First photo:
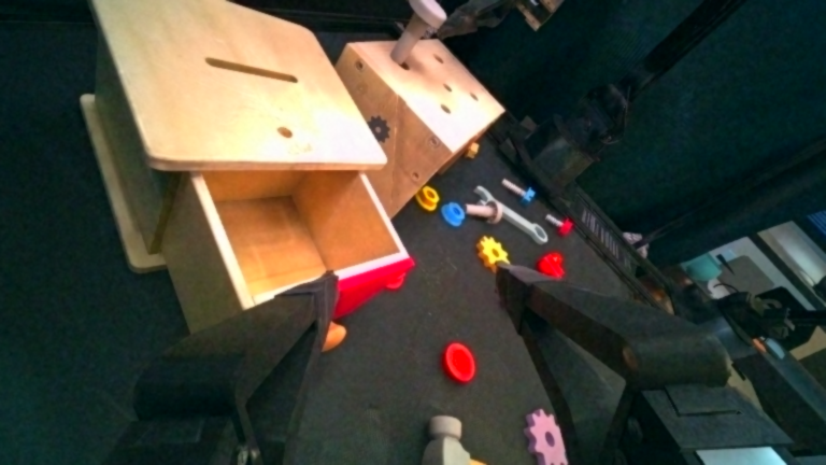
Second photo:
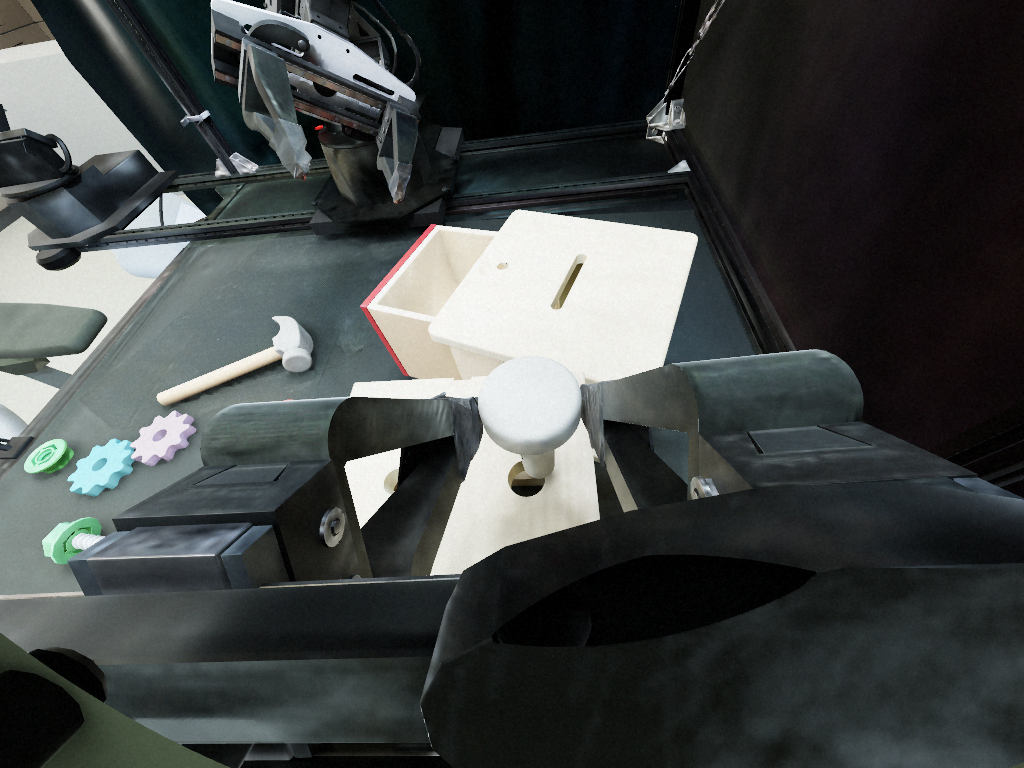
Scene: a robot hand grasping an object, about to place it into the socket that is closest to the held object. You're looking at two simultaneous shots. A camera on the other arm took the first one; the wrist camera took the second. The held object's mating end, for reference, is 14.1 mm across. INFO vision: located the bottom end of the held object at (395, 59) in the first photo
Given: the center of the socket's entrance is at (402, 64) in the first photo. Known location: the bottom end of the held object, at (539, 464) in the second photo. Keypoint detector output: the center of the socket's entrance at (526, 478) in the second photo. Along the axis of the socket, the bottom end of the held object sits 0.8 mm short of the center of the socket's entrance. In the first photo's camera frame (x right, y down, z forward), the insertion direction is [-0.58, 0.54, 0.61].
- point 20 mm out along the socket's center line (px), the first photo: (414, 45)
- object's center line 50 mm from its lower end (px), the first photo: (427, 10)
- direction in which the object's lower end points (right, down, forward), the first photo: [-0.58, 0.53, 0.62]
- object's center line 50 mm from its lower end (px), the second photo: (529, 403)
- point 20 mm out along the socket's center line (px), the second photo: (522, 459)
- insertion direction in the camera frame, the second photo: [0.12, 0.57, 0.82]
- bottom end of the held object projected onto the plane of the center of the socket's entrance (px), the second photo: (539, 464)
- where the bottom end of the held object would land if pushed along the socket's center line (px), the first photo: (395, 60)
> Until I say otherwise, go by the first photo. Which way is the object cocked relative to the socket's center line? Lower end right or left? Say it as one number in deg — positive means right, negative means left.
0
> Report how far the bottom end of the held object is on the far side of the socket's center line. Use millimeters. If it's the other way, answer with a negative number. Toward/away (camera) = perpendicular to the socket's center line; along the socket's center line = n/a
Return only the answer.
-3.8
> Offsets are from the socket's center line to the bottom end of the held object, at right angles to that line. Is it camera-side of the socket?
Yes.
